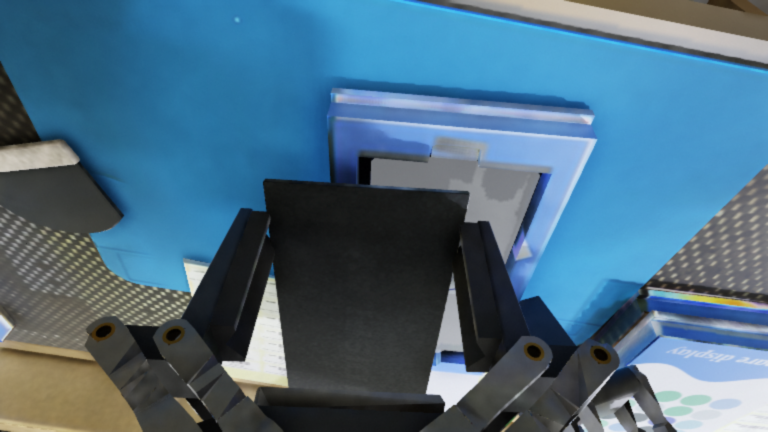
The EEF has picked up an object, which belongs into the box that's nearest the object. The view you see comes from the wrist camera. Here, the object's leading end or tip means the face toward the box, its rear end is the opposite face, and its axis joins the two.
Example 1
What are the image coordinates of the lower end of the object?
x=360, y=328
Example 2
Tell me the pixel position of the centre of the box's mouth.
x=428, y=284
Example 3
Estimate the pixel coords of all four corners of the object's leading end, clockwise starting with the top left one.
x=263, y=178, x=470, y=191, x=419, y=419, x=292, y=413
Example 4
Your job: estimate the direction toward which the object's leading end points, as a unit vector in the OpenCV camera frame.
[0.02, -0.60, 0.80]
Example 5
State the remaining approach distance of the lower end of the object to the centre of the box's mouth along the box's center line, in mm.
31 mm
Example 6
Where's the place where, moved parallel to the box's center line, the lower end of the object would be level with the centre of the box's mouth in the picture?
x=367, y=278
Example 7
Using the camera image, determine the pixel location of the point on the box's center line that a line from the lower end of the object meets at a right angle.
x=428, y=335
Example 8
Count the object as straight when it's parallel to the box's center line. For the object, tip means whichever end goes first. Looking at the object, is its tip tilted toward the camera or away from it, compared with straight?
away
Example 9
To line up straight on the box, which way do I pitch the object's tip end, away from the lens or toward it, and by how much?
Toward the lens, 9°
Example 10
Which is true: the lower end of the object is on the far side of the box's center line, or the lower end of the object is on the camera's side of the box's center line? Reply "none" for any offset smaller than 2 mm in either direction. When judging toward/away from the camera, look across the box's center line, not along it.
none
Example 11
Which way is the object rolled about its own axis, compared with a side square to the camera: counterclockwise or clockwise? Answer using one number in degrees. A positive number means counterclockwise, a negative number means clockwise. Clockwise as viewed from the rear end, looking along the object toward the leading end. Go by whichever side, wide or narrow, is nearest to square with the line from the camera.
1
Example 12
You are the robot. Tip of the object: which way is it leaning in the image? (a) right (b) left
b
